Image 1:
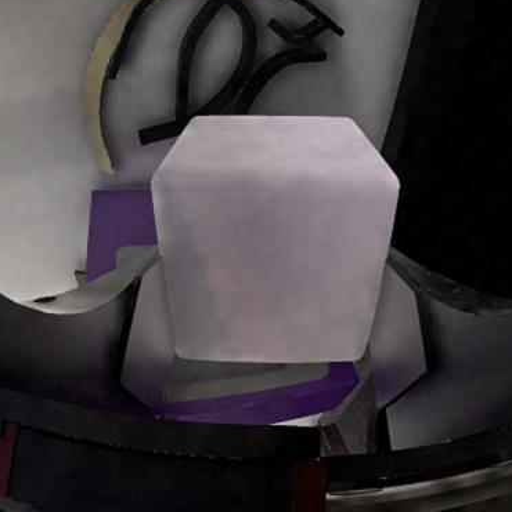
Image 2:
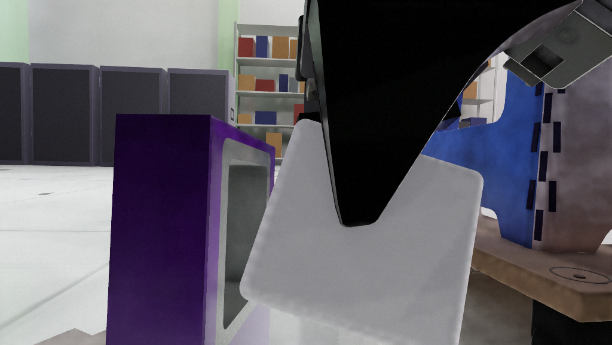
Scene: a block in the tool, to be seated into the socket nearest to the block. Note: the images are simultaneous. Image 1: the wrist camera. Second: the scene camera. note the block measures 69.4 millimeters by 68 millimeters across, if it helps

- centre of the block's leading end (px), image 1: x=269, y=306
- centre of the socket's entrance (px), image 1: x=213, y=309
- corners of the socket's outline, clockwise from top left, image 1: x=131, y=257, x=267, y=248, x=310, y=364, x=141, y=387
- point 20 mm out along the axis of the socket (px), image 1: x=217, y=283
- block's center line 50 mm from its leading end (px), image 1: x=273, y=200
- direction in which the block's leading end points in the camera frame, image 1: [0.01, 0.92, 0.39]
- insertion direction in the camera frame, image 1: [-0.13, 0.79, 0.60]
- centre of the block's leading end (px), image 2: x=271, y=214
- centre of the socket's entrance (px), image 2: x=249, y=232
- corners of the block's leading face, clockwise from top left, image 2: x=297, y=115, x=292, y=169, x=252, y=287, x=235, y=293
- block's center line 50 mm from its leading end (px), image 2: x=381, y=249
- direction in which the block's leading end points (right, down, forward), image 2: [-0.95, -0.30, 0.03]
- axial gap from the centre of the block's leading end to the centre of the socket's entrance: 15.2 mm
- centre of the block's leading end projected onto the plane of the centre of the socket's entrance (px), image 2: x=238, y=212
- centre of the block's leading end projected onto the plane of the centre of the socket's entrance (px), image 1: x=263, y=325

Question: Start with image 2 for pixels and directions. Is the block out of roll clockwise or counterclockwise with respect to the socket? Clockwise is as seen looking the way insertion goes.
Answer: clockwise

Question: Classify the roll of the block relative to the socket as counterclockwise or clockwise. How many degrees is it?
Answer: clockwise, 16.9°

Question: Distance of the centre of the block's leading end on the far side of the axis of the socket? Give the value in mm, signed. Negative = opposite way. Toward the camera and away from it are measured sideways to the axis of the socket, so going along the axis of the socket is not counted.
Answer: -22.2

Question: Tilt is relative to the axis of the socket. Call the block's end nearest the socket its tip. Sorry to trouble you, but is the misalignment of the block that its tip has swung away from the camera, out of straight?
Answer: No

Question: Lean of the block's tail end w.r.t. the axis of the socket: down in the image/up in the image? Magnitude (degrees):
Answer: down, 14.8°

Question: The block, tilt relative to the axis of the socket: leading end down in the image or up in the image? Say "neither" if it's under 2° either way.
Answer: up

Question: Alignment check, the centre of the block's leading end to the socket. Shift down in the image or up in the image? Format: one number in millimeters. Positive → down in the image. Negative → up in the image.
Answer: 8.8

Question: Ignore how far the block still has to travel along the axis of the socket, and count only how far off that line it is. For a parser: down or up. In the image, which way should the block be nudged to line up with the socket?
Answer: down

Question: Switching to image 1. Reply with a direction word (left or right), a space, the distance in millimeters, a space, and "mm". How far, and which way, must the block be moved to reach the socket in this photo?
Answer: left 23.8 mm

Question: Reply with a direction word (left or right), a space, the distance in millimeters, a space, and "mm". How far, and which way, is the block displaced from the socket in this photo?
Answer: right 23.8 mm
